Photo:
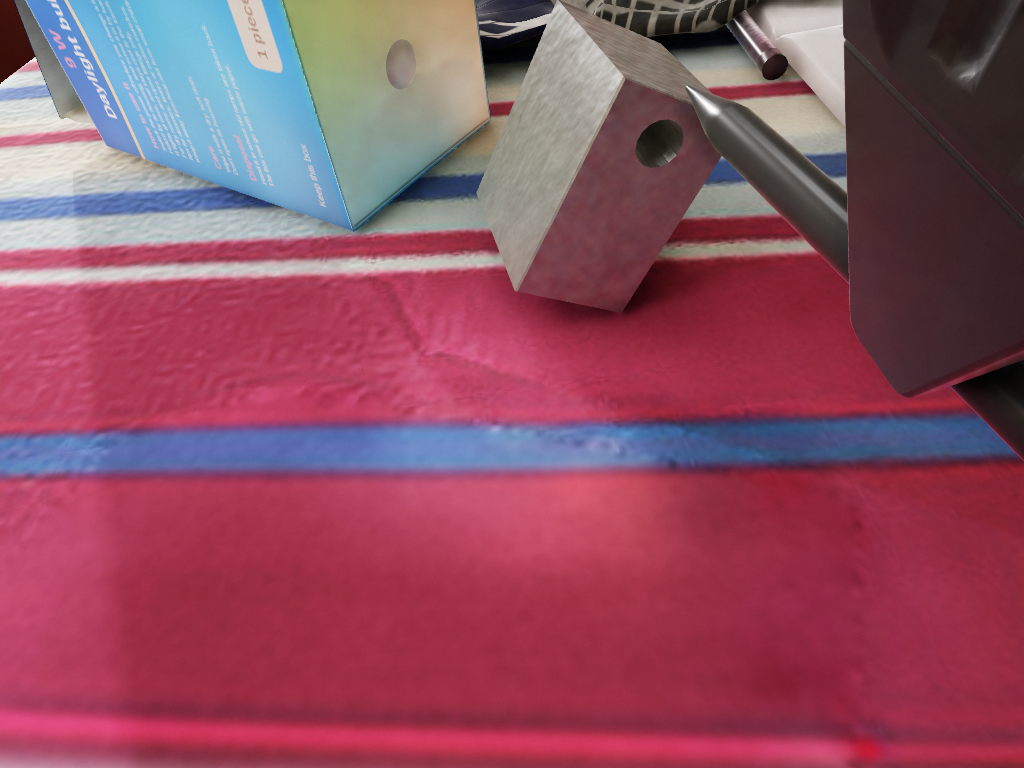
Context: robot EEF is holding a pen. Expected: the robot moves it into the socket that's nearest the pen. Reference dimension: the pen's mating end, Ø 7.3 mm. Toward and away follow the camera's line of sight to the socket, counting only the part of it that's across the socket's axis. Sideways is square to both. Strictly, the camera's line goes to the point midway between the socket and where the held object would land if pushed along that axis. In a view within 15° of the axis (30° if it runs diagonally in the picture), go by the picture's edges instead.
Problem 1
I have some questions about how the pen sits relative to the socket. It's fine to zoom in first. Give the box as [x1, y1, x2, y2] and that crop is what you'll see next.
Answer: [520, 0, 800, 280]
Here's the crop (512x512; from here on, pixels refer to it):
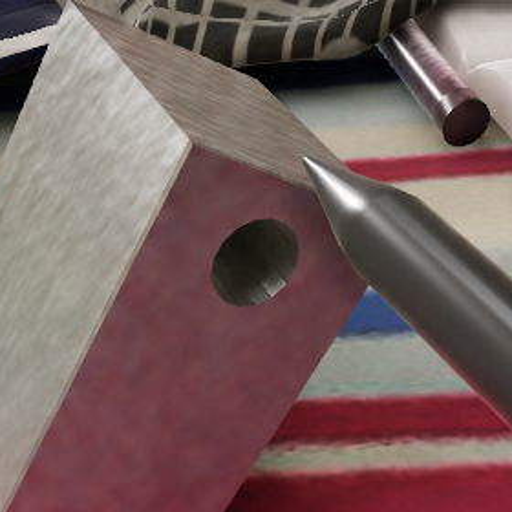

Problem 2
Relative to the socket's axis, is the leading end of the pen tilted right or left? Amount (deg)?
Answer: left, 1 deg

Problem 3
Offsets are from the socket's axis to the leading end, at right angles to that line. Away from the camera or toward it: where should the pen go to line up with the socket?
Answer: Away from it

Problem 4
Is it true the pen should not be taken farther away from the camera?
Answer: No

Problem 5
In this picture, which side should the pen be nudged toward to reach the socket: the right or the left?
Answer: It should be nudged toward the left.

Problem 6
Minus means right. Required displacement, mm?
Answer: 9.4 mm

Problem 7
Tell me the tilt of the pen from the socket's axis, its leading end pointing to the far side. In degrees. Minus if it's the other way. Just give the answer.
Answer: 0

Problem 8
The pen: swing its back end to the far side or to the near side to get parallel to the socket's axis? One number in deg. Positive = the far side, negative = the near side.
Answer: 0

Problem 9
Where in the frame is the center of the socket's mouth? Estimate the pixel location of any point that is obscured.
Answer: [255, 263]

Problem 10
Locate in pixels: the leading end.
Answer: [306, 160]

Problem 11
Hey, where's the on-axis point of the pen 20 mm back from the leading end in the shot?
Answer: [409, 256]

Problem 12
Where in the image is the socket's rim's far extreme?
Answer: [280, 290]

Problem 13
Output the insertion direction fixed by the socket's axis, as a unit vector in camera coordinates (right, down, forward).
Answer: [-0.24, -0.70, 0.67]

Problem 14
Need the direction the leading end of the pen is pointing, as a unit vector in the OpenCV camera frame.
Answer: [-0.25, -0.69, 0.68]

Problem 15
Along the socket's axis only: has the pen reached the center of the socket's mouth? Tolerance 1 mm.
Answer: yes

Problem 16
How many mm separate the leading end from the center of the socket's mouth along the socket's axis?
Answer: 0.3 mm

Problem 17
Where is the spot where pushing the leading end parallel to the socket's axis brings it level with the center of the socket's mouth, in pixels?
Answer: [305, 159]

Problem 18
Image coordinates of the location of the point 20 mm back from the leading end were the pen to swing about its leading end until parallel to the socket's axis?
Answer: [405, 261]
